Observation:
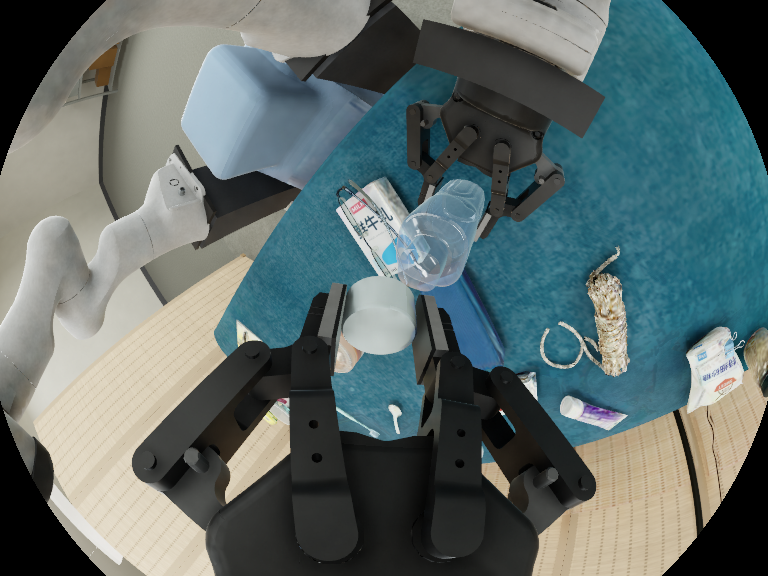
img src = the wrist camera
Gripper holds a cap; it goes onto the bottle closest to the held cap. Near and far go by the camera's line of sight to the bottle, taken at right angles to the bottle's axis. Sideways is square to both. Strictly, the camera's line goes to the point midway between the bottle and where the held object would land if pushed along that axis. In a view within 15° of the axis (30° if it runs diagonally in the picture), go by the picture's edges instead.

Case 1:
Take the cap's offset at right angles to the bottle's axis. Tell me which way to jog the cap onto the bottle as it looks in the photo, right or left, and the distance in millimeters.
Right, 6.2 millimeters
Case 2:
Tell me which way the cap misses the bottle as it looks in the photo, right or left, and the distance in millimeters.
Left, 6.2 millimeters
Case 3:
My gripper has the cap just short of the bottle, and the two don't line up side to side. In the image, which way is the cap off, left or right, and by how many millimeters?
Left, 6.2 mm
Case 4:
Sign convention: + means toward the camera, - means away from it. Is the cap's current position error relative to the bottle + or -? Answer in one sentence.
The error is -.
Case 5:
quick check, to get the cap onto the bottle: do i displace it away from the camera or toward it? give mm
toward the camera, 3.7 mm
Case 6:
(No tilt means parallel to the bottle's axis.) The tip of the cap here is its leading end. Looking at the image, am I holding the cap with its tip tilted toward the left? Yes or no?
Yes
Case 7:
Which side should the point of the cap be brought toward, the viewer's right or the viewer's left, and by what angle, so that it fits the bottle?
The viewer's right, 24°
